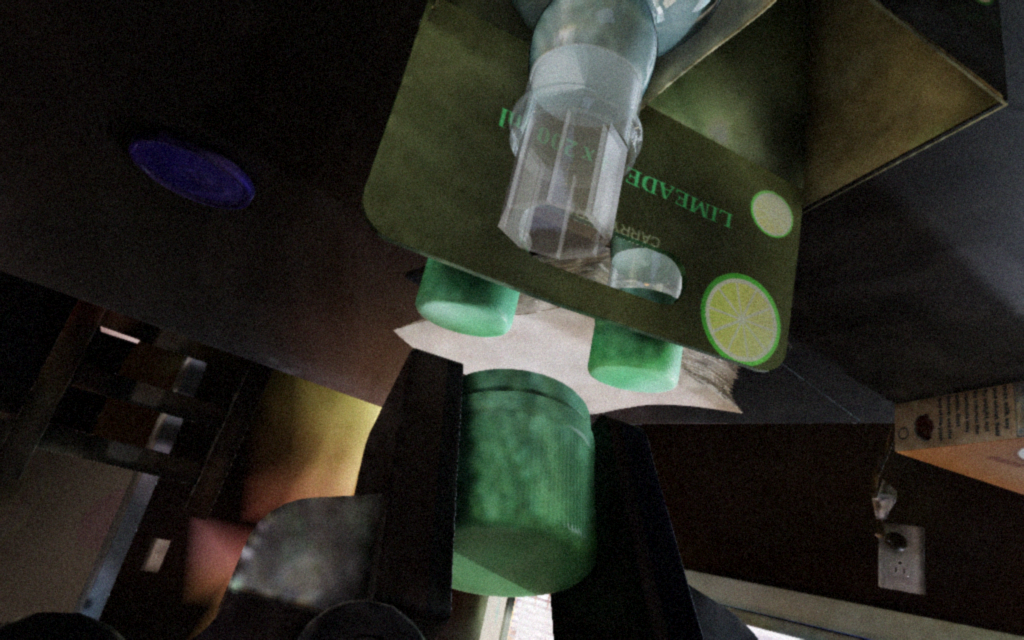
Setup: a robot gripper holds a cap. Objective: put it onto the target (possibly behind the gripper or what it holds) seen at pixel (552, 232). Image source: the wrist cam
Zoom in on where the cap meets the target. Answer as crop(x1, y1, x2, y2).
crop(260, 20, 880, 640)
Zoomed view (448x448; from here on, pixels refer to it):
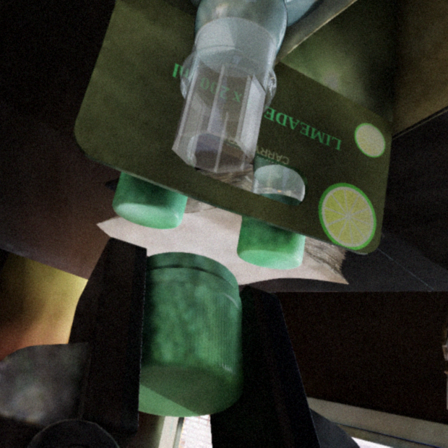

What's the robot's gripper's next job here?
Tilt the cap's back end 7° left and 24° away from the camera, pivoting on its leading end. Shift the cap 2.0 mm away from the camera. Then guide it straight on.
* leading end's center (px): (180, 288)
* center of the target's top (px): (211, 153)
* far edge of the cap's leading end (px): (176, 318)
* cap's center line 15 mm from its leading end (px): (175, 353)
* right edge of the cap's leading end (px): (237, 295)
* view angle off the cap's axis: 55°
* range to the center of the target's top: 10.9 cm
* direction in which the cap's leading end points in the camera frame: [0.05, -0.72, 0.70]

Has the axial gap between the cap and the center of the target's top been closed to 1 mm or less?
no
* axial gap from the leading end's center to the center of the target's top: 34.6 mm
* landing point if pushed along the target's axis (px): (211, 149)
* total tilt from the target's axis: 25°
